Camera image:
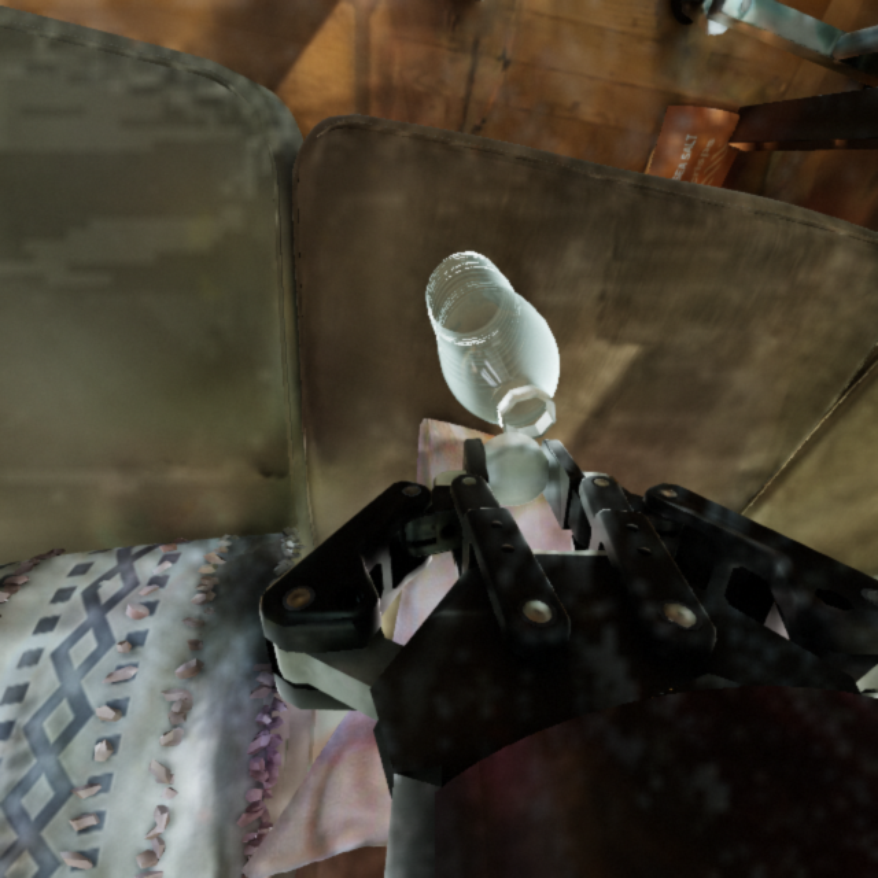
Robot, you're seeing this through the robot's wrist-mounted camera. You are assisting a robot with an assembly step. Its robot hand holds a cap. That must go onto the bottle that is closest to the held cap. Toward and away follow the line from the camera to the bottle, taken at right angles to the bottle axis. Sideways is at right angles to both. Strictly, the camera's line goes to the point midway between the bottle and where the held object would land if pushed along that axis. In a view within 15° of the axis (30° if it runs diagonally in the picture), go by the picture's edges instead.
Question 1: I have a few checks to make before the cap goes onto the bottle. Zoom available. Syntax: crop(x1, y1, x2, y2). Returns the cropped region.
crop(450, 370, 620, 540)
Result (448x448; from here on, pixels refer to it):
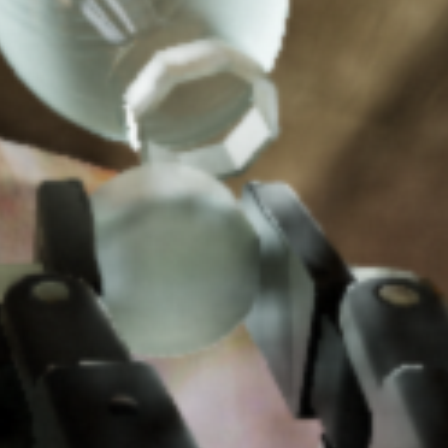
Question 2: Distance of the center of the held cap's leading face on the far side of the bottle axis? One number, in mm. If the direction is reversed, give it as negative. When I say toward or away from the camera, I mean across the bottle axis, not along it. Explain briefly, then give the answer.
Leading end at (157, 245), bottle at (207, 128)
Gap along the axis ≈ 8.8 mm
Pushed straight on, it lands at (145, 213)
Its miss has a component of 54.2 px away from the camera
Scale that way ≈ 4.65 px/mm
Offset = 54.2 / 4.65 = 11.7 mm
Answer: +11.7
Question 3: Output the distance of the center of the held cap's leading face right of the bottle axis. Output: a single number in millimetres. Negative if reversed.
-14.9
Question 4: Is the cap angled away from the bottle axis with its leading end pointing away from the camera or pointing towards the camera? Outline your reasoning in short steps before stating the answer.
If it were straight, the cap would be seen about 43° from end-on
It's seen about 28° from end-on
Its rear end leans 43 - 28 = 15° towards the camera, so its leading end points away from the camera
Answer: away
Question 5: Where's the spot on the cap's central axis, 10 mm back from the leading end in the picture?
(168, 274)
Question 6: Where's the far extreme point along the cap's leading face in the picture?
(189, 316)
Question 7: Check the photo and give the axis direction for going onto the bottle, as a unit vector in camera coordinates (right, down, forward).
[-0.09, -0.59, 0.80]
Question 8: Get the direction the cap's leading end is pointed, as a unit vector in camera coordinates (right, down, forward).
[0.00, -0.38, 0.93]
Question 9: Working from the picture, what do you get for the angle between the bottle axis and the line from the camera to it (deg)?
38°
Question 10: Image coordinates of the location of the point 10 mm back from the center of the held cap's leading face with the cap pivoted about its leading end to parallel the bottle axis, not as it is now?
(172, 286)
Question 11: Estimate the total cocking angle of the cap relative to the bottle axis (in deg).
15°
